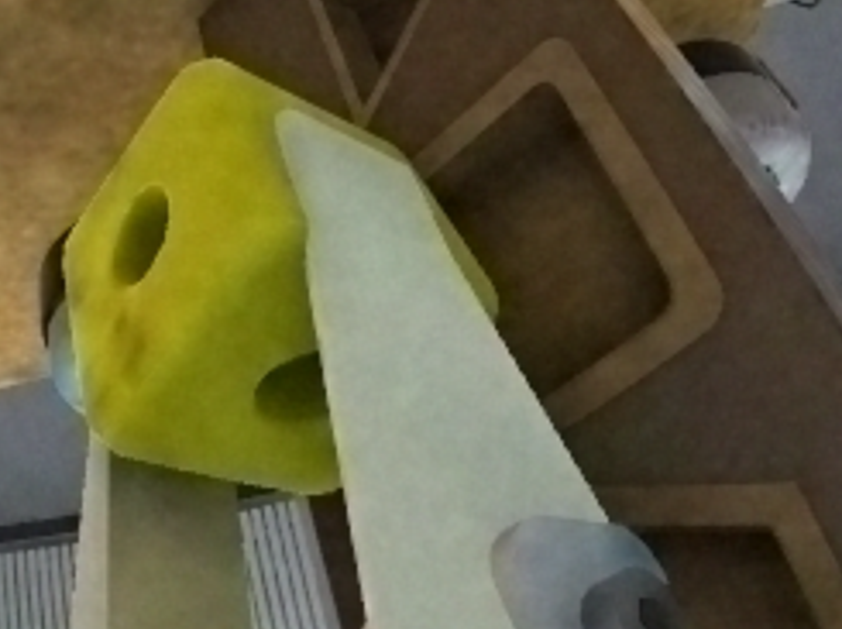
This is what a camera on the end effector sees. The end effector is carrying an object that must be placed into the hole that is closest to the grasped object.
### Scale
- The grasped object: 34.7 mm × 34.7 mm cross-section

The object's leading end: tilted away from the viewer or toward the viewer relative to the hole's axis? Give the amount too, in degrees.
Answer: toward, 5°
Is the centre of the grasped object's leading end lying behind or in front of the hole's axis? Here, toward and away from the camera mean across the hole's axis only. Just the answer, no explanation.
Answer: behind
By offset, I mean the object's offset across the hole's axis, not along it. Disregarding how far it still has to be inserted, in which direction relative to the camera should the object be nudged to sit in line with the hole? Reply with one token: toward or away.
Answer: toward
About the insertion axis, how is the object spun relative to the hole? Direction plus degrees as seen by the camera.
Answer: CCW 11°
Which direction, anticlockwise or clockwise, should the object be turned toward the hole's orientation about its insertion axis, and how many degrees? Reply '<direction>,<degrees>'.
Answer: clockwise,11
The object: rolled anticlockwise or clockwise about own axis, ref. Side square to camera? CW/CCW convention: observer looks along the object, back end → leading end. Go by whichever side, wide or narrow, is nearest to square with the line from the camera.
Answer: clockwise
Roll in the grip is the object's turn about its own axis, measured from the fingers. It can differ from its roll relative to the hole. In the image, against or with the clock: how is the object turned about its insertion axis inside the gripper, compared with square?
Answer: against the clock
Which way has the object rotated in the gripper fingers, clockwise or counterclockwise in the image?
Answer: Counterclockwise
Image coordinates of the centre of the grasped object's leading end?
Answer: (373, 320)
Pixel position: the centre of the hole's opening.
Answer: (494, 268)
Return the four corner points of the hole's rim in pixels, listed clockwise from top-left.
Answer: (354, 240), (547, 72), (681, 300), (430, 471)
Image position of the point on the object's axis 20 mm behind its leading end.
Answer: (247, 276)
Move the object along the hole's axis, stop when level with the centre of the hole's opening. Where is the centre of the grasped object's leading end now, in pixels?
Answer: (415, 333)
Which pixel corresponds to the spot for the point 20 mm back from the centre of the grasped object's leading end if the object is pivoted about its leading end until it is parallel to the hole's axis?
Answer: (254, 281)
